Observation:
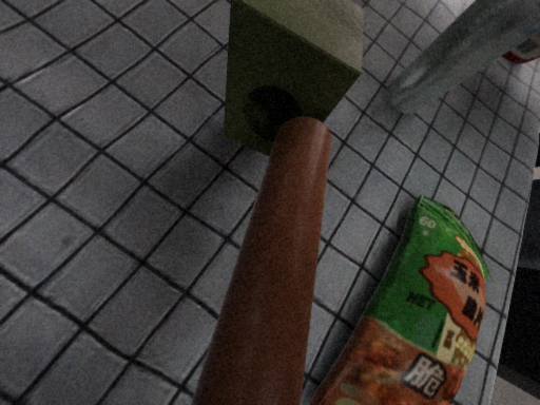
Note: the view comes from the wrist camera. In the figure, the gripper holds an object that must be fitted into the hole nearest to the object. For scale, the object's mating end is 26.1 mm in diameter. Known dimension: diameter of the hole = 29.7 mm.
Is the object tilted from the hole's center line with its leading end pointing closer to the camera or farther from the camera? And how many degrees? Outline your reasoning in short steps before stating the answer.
If it were straight, the object would be seen about 43° from end-on
It's seen about 43° from end-on
Its rear end leans 43 - 43 = 0°
=> 0°
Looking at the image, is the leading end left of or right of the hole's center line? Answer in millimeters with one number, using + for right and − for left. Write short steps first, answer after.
Leading end at (303, 140), hole at (272, 118)
Gap along the axis ≈ 7.5 mm
Pushed straight in, it lands at (305, 129)
Its miss has a component of 35.0 px right
Scale that way ≈ 2.01 px/mm
Offset = 35.0 / 2.01 = 17.4 mm
=> 17.4
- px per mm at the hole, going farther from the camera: 1.8
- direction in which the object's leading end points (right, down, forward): [0.24, -0.88, 0.41]
